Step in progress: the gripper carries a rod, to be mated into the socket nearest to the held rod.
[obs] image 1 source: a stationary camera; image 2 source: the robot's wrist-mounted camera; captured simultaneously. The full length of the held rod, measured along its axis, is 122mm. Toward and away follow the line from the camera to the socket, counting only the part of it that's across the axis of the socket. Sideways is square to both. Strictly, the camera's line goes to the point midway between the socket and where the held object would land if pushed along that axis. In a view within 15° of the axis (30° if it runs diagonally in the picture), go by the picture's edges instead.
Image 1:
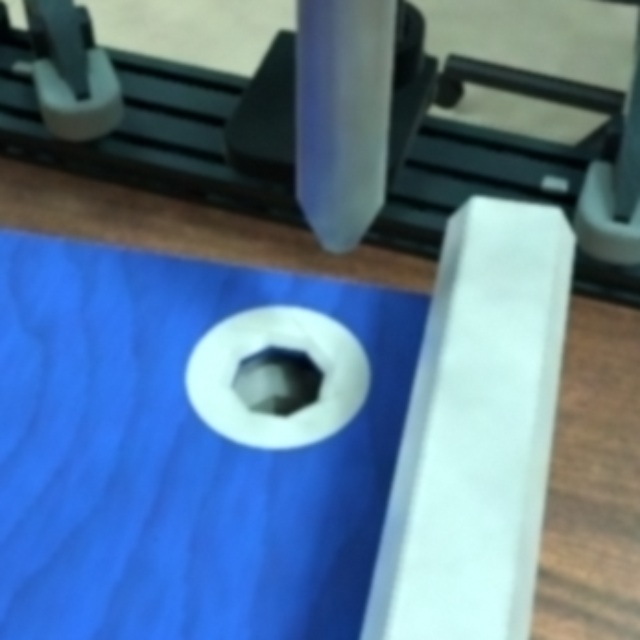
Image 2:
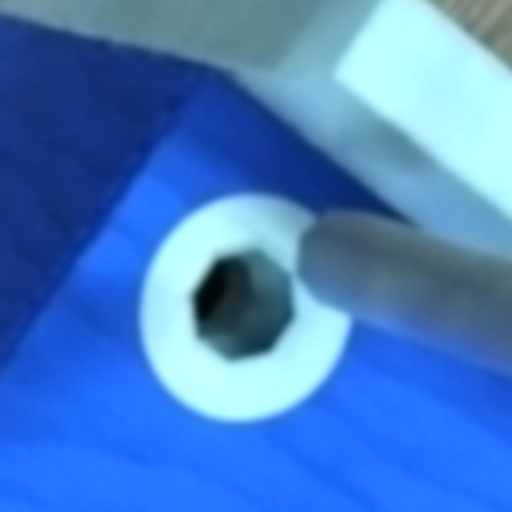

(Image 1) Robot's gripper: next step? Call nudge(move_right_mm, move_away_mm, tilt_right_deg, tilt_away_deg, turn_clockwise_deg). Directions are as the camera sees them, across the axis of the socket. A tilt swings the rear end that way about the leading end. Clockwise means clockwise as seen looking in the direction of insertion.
nudge(-5.8, -3.4, 0, -2, 0)
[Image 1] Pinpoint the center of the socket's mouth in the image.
(278, 374)
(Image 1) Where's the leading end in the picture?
(339, 242)
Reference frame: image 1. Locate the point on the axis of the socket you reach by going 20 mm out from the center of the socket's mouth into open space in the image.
(272, 225)
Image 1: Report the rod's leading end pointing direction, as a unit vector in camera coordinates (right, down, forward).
[0.02, 0.65, 0.76]
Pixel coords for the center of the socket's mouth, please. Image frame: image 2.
(248, 307)
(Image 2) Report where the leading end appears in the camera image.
(315, 250)
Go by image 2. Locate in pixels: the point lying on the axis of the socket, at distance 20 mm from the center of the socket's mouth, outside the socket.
(354, 350)
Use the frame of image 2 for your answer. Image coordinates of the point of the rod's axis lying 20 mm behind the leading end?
(425, 286)
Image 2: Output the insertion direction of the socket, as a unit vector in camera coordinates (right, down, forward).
[-0.47, -0.11, 0.88]
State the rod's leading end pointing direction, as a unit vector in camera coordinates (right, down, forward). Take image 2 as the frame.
[-0.44, -0.09, 0.89]
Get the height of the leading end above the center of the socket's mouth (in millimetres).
14.5 mm
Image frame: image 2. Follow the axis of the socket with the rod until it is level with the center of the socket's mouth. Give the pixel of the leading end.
(240, 224)
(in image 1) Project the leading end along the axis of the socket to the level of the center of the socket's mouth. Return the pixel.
(336, 347)
